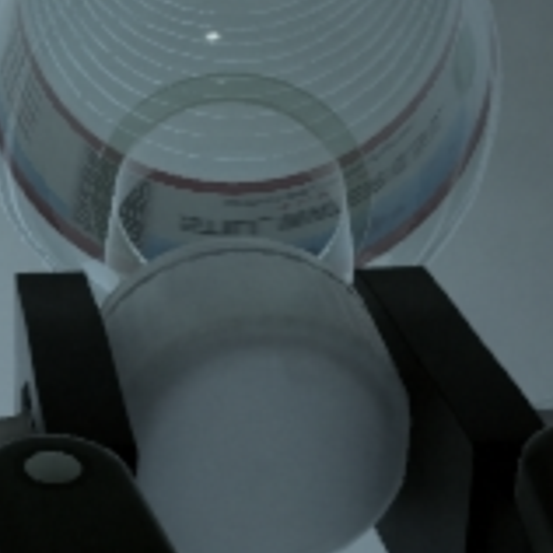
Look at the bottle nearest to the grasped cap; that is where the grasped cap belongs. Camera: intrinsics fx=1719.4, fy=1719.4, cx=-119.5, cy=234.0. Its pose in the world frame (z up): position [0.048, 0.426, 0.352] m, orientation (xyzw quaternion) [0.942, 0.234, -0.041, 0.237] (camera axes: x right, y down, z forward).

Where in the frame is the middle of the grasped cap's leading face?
(226, 371)

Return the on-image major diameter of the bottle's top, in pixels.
283

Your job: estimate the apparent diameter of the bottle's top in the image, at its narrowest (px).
250

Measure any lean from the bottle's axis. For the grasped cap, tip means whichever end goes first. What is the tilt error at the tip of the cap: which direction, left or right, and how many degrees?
Left, 10°

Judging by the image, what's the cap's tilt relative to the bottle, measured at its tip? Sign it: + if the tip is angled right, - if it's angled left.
-10°

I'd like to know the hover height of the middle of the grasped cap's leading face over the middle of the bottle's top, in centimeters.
2.50

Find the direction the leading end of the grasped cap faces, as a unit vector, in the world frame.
[-0.15, -0.09, -0.98]

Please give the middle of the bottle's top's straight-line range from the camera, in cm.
18.8 cm

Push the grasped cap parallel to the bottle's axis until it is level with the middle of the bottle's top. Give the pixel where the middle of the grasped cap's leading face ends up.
(229, 256)

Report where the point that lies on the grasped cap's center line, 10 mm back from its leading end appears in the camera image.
(245, 425)

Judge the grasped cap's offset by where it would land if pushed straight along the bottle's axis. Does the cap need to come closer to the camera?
Yes.

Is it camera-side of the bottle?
No.

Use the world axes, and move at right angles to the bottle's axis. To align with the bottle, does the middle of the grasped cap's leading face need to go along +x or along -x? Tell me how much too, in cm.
0.30 cm -x

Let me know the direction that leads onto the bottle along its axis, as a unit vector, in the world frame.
[0.00, 0.00, -1.00]

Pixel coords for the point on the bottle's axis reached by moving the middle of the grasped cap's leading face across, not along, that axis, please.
(226, 316)

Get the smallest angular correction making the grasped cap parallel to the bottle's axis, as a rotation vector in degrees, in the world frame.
[5, -9, 0]

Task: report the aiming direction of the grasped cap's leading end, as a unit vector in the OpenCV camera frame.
[0.01, -0.42, 0.91]

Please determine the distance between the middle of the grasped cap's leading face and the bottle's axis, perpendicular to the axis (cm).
0.59
